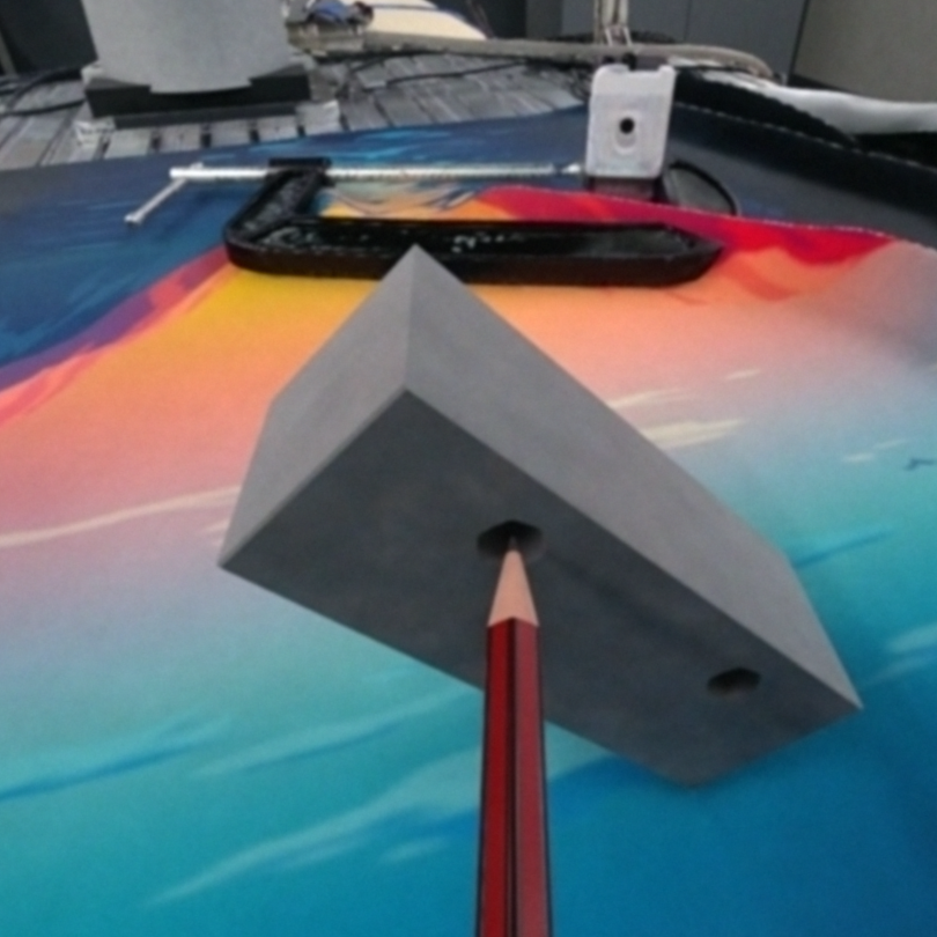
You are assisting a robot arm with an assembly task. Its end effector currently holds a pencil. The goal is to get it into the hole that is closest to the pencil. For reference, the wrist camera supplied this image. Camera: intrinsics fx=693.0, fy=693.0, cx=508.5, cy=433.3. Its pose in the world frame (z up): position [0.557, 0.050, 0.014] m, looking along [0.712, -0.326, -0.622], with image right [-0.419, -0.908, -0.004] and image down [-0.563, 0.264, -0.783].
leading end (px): (513, 537)
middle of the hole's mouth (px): (511, 546)
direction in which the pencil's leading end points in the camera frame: [0.00, -0.53, 0.85]
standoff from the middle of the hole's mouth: 2 mm
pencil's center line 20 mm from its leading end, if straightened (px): (525, 654)
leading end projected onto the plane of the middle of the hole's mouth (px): (512, 527)

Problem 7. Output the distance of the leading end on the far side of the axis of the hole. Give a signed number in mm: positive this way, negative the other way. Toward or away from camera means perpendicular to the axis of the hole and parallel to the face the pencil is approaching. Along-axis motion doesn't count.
-4

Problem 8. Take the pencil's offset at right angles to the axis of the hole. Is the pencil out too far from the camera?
No

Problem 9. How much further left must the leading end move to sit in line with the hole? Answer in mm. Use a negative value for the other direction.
0

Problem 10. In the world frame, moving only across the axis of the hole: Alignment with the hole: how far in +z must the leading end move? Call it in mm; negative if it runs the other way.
-4

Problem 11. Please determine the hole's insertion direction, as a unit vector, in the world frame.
[0.94, -0.35, 0.00]

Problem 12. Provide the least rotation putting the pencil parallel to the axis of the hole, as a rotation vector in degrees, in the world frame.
[-2, -6, 4]

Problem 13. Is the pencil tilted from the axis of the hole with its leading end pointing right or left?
right

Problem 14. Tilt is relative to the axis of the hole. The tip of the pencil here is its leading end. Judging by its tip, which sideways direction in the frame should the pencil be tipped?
Left

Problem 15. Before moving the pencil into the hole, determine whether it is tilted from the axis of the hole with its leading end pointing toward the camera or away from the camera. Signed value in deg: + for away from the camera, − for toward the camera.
7

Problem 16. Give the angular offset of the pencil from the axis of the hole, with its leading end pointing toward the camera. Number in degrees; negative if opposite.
-7

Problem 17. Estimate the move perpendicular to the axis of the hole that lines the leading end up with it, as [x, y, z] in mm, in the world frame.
[0.0, 0.1, -4.1]
